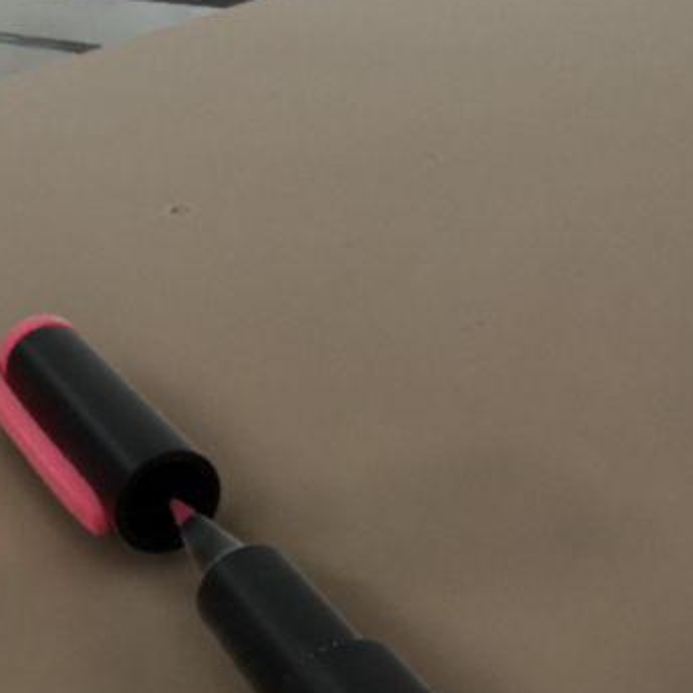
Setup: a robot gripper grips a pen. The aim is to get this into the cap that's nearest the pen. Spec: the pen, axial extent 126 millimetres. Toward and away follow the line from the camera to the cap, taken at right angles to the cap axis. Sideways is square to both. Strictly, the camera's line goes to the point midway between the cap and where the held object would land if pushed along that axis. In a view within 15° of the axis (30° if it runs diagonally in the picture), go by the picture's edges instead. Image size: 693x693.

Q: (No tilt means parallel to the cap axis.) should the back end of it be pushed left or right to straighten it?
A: right
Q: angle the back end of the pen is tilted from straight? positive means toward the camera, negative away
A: +3°
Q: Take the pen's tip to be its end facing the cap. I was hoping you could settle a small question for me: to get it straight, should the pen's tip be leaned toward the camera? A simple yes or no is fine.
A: Yes
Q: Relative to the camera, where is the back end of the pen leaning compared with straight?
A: Toward the camera
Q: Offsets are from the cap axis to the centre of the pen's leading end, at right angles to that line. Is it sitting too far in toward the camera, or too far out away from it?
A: Too far in toward the camera
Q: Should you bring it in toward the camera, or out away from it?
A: Out away from it
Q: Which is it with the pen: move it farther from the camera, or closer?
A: Move it farther from the camera, 2 mm.
